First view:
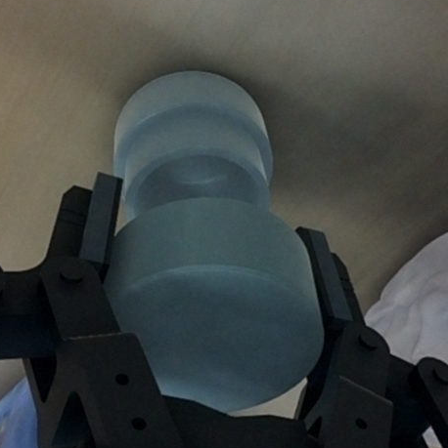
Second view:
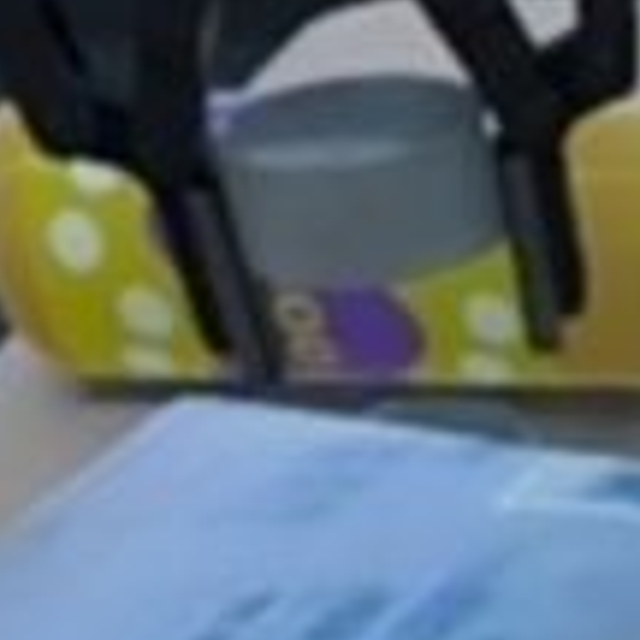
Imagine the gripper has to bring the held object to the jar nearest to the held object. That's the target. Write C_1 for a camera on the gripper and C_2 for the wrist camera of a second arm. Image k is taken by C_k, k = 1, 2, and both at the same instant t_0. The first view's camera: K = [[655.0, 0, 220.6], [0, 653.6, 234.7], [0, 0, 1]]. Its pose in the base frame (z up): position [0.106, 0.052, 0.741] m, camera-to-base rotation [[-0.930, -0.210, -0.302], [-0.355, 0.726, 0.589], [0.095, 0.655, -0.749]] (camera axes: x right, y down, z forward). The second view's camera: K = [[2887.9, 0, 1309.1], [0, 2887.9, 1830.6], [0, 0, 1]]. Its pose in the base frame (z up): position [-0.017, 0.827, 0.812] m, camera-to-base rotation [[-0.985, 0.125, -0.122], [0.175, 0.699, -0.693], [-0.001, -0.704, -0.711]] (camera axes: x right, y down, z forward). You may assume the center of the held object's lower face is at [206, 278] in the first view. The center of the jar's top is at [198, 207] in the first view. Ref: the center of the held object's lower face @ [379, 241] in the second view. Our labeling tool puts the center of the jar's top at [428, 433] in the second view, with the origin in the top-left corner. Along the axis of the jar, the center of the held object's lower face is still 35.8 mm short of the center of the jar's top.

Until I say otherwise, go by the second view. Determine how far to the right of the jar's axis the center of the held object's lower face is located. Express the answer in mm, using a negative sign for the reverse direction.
-1.6

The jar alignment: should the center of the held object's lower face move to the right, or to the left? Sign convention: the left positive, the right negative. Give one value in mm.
-1.6

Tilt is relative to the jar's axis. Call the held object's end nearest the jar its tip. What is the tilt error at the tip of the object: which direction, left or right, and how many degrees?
Right, 3°

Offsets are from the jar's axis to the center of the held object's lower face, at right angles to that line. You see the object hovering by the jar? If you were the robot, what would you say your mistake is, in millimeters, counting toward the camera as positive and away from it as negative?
-5.1 mm

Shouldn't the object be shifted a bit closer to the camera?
Yes

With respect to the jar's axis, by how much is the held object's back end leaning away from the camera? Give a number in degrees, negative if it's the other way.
-1

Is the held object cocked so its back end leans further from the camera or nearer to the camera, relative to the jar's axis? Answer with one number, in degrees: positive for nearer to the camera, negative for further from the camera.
1
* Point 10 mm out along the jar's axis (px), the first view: [200, 229]
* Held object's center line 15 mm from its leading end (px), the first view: [207, 323]
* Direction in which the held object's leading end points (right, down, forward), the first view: [-0.04, -0.66, 0.75]
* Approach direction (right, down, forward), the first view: [-0.10, -0.66, 0.75]
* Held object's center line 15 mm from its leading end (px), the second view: [358, 160]
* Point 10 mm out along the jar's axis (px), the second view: [418, 383]
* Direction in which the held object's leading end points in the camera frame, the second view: [0.05, 0.68, 0.74]
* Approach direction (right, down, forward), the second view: [0.00, 0.70, 0.71]
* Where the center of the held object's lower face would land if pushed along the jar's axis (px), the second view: [418, 426]
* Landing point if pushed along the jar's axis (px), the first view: [196, 193]

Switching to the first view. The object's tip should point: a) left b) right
a

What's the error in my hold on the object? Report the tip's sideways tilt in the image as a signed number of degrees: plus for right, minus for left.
3°
